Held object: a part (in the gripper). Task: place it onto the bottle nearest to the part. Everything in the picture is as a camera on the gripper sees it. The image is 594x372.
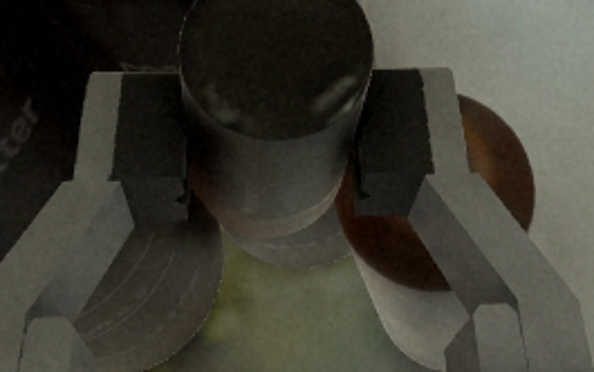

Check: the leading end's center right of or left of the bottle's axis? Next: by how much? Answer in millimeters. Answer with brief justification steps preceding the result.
Leading end at [267, 159], bottle at [429, 170]
Gap along the axis ≈ 30.5 mm
Pushed straight on, it lands at [298, 213]
Its miss has a component of 137.6 px left
Scale that way ≈ 4.87 px/mm
Offset = 137.6 / 4.87 = 28.3 mm
Answer: Left, 28.3 mm

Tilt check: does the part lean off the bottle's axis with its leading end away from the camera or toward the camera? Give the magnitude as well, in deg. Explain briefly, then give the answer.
Leading end at [267, 159]
30 mm back along its center line: [273, 90]
If it were straight, that would be at [227, 88]
The difference has a component of 15.6 px toward the camera
At about 6.01 px/mm, that's 15.6 / 6.01 = 2.6 mm
Its top leans asin(2.6 / 30) = 5° that way, so its leading end points away from the camera
Answer: Away, 5 degrees

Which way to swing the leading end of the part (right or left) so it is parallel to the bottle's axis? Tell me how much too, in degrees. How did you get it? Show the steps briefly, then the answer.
Leading end at [267, 159]
30 mm back along its center line: [273, 90]
If it were straight, that would be at [227, 88]
The difference has a component of 43.3 px right
At about 6.7 px/mm, that's 43.3 / 6.7 = 6.5 mm
Its top leans asin(6.5 / 30) = 13° that way, so its leading end points left
Answer: Right, 13 degrees
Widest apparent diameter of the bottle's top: 133 px
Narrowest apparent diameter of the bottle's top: 128 px
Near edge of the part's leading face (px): [289, 236]
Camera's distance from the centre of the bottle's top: 18.8 cm
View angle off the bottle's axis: 20 degrees
